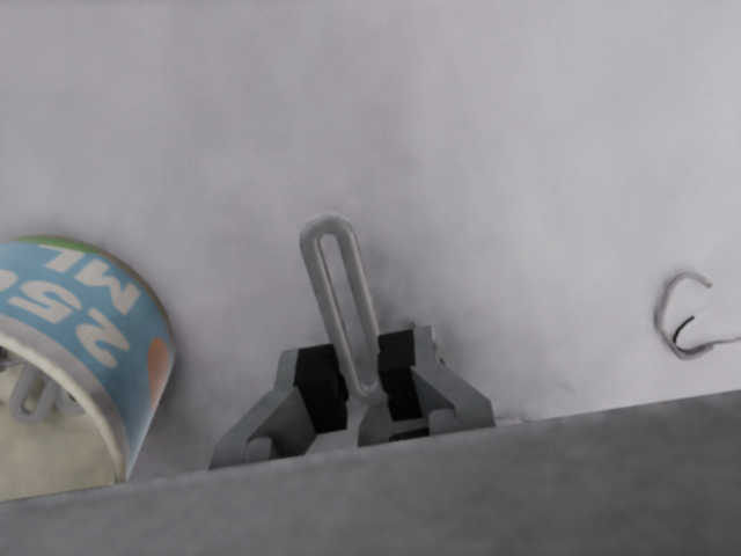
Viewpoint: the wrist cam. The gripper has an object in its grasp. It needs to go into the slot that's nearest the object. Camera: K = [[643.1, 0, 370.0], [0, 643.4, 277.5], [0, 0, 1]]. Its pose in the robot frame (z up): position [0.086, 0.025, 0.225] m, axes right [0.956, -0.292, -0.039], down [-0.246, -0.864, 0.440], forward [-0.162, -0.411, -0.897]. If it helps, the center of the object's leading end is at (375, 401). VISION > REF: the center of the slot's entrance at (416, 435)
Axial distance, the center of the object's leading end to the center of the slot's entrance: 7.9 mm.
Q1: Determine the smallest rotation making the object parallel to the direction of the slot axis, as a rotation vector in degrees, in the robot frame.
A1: [-4, 0, 4]
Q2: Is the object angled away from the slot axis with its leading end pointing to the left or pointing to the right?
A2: left
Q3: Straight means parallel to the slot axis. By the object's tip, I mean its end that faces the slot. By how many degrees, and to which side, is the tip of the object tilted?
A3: 3° to the left
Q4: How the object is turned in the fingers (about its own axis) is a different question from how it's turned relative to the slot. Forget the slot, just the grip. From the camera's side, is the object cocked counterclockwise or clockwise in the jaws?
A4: counterclockwise
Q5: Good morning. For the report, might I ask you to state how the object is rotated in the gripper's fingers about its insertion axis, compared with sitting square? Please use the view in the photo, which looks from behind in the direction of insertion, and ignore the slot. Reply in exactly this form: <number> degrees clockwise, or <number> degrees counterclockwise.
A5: 10 degrees counterclockwise
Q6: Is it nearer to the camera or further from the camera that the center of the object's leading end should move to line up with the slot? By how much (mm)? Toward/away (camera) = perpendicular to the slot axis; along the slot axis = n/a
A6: nearer, 10.5 mm
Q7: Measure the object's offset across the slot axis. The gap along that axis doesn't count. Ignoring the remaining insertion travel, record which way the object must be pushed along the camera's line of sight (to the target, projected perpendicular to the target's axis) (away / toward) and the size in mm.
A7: Toward, 10.5 mm
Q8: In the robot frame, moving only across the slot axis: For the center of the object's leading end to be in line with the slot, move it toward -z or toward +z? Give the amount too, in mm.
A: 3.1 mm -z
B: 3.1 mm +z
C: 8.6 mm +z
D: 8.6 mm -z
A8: C
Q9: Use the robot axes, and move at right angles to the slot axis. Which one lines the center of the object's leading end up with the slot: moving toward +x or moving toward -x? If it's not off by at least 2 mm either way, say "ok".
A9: +x
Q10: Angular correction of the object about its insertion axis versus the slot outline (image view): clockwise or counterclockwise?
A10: clockwise
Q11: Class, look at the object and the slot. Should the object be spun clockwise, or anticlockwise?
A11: clockwise
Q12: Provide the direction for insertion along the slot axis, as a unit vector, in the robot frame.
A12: [0.00, -1.00, 0.00]
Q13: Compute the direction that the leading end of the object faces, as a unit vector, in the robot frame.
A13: [-0.07, -0.99, -0.08]
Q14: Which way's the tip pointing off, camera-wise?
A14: Away from the camera.
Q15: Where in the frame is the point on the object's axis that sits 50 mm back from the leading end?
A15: (331, 250)
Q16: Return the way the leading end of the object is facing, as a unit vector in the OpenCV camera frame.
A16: [0.22, 0.84, 0.49]
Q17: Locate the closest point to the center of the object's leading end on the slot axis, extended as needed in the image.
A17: (408, 413)
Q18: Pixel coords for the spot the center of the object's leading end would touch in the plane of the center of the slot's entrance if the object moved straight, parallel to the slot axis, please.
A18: (383, 423)
